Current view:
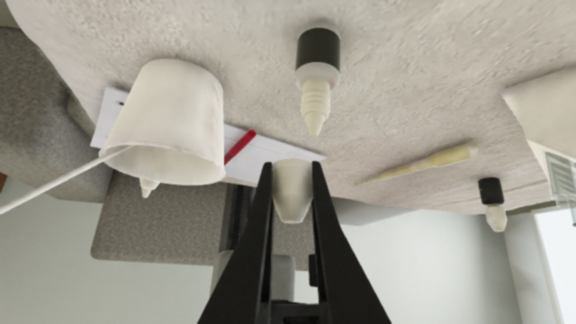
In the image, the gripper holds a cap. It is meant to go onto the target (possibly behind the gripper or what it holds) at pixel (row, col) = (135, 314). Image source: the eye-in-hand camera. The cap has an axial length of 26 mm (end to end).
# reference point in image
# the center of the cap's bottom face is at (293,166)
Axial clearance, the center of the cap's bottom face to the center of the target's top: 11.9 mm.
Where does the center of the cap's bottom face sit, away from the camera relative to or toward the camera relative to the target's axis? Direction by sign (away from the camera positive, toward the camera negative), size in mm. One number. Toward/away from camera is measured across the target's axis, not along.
+8.0

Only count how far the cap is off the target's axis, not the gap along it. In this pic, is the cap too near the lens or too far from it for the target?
Too far

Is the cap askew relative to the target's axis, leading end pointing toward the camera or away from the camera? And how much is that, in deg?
Toward, 0.7 degrees

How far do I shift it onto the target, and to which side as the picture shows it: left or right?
9.1 mm to the right

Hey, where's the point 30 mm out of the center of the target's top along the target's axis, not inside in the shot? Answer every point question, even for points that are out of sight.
(312,201)

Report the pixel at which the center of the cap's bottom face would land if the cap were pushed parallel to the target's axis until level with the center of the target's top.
(294,142)

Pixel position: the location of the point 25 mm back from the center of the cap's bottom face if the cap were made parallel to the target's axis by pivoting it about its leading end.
(290,220)

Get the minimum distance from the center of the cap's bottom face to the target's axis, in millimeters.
12.2 mm
